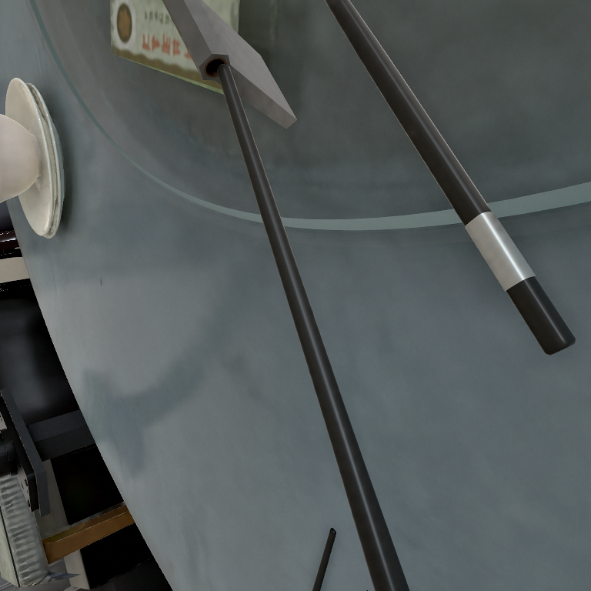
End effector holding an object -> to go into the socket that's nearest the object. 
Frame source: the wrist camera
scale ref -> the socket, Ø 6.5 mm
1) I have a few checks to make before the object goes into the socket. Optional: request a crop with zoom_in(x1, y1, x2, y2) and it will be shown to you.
zoom_in(180, 30, 310, 160)
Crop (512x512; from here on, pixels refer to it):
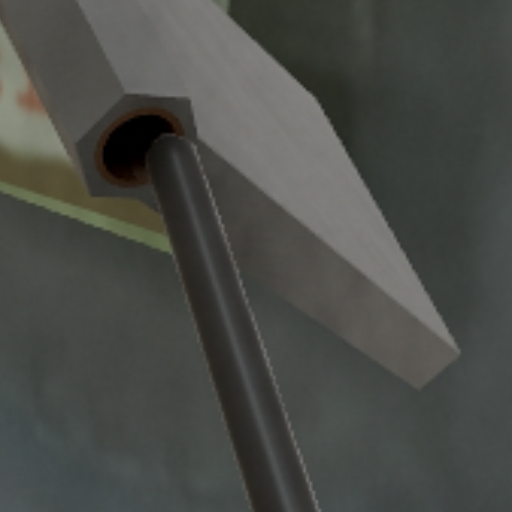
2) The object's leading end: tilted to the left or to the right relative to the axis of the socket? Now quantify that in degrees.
8° right
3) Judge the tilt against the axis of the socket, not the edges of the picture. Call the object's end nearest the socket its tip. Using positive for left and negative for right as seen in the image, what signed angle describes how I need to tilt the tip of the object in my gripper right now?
8°
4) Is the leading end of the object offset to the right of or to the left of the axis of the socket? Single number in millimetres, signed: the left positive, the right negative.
-2.0
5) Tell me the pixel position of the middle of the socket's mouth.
(139, 148)
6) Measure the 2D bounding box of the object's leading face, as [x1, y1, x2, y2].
[141, 127, 193, 169]
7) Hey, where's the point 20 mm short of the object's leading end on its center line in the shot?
(230, 341)
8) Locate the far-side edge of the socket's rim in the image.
(153, 174)
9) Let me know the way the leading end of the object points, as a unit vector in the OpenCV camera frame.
[-0.29, -0.91, 0.30]
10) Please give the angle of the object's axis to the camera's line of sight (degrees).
46
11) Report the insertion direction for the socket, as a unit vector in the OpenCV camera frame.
[-0.43, -0.86, 0.29]
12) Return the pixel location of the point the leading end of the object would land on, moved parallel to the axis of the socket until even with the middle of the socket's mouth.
(162, 139)
